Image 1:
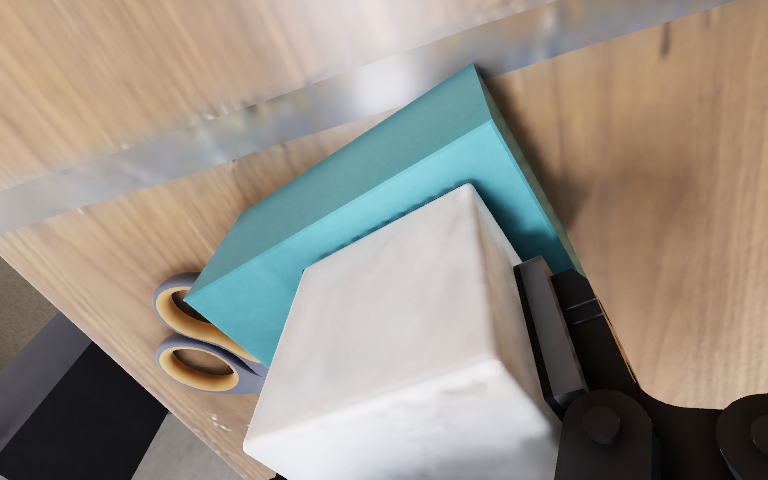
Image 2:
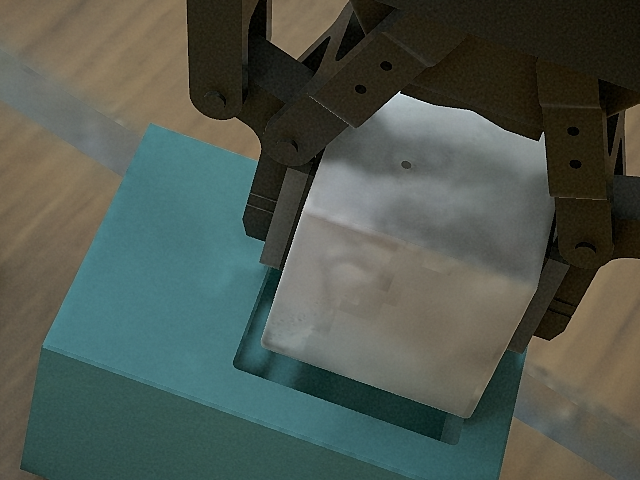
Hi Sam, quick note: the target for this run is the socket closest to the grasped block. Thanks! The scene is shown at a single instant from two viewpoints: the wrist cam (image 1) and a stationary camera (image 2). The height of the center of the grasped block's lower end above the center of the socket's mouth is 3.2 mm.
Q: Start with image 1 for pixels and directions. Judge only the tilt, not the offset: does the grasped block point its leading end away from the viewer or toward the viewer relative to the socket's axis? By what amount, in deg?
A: Toward, 1 degree
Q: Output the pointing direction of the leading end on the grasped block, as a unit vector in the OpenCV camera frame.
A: [0.08, -0.60, 0.79]
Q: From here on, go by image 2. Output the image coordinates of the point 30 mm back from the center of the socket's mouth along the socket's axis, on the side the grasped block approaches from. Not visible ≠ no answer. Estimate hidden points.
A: (402,243)
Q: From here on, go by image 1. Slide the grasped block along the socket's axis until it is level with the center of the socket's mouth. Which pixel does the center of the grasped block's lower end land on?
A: (431,283)
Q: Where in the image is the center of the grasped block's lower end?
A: (431,291)
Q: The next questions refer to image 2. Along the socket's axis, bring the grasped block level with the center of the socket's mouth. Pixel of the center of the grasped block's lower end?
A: (385,311)
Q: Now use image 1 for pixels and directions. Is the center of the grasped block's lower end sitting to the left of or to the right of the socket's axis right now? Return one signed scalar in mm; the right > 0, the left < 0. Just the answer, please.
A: 0.2
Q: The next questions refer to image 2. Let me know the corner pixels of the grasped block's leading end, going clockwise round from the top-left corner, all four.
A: (314,194), (508,261), (469,422), (257,348)
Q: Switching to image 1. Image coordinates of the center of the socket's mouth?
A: (431,296)
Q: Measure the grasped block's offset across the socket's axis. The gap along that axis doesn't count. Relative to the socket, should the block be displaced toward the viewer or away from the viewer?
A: Away from the viewer
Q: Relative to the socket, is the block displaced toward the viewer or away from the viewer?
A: Toward the viewer
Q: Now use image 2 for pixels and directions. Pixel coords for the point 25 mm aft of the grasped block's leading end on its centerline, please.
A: (413,241)
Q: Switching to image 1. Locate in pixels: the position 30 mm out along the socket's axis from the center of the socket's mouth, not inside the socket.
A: (431,379)
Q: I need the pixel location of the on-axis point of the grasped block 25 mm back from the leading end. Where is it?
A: (432,362)
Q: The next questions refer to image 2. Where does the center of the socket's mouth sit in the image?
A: (371,319)
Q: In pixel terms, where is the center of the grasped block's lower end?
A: (388,303)
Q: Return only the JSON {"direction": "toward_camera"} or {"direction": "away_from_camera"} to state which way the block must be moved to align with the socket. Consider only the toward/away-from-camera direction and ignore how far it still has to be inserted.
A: {"direction": "toward_camera"}
